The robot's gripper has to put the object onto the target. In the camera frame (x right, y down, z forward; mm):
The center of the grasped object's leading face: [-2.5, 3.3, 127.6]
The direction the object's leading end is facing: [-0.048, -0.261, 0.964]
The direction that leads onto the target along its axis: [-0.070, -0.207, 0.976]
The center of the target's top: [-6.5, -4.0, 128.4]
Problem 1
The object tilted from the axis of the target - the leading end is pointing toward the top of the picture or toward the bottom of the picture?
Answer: Up
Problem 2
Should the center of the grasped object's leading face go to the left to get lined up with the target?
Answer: Yes
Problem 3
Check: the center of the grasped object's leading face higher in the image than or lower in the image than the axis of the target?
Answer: Lower
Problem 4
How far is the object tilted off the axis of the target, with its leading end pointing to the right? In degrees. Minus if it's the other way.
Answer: 1
